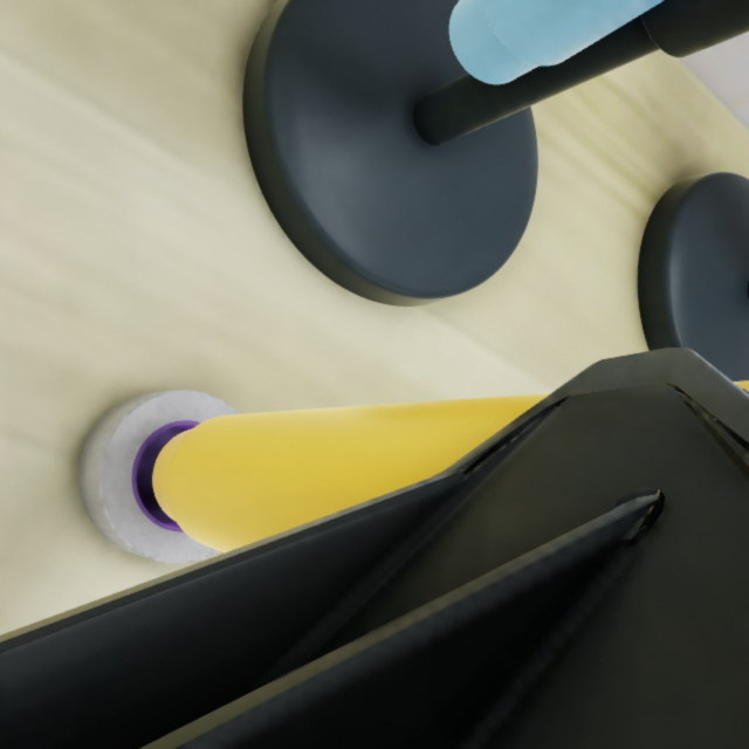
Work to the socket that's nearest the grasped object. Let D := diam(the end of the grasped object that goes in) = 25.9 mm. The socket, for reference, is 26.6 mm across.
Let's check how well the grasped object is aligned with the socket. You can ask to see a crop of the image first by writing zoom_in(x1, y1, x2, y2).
zoom_in(0, 280, 440, 720)
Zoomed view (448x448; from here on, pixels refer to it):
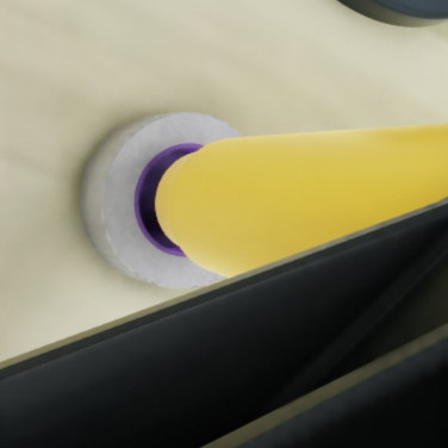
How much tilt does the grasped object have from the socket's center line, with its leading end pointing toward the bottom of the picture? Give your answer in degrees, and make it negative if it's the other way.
-1
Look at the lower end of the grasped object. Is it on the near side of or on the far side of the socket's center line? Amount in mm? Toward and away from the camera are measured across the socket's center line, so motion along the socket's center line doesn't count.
Near side, 2.2 mm
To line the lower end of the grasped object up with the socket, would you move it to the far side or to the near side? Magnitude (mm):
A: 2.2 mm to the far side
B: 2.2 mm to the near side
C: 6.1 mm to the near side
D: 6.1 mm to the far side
A
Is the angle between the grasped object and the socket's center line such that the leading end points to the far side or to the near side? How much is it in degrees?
Far side, 3°
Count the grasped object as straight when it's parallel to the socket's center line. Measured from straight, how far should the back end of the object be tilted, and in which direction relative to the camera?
3°, away from the camera
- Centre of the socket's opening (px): (189, 199)
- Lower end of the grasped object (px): (203, 201)
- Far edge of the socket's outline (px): (236, 203)
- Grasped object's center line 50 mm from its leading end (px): (297, 214)
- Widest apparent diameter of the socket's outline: 105 px
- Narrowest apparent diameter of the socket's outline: 97 px
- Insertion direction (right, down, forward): [-0.58, 0.06, 0.81]
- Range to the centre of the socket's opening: 22.9 cm
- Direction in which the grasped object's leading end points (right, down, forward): [-0.54, 0.05, 0.84]
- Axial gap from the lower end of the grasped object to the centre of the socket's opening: 13.6 mm
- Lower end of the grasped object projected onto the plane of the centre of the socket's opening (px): (181, 199)
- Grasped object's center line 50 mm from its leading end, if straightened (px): (309, 210)
